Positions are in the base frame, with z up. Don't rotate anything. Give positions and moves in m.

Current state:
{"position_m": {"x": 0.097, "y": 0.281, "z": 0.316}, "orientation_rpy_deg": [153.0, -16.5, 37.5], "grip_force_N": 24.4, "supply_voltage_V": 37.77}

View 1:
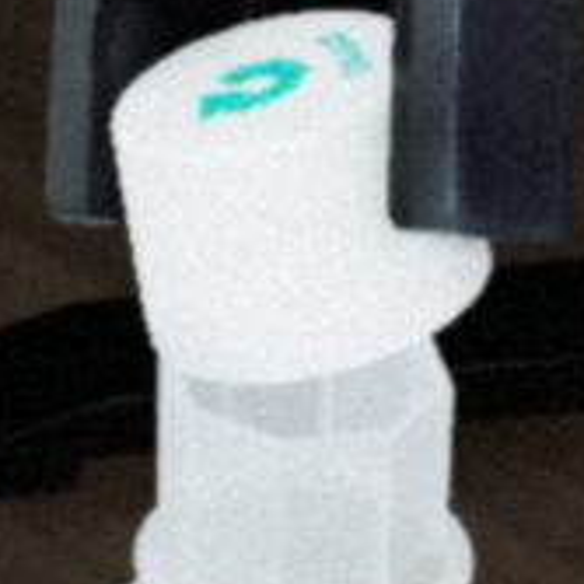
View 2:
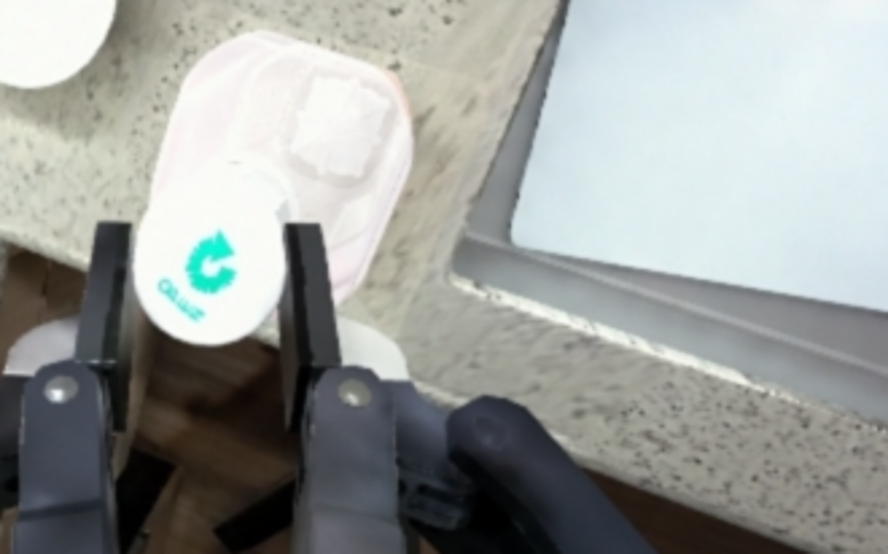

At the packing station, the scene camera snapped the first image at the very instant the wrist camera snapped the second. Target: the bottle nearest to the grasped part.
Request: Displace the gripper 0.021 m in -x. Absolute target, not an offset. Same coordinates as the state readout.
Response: {"x": 0.076, "y": 0.281, "z": 0.316}
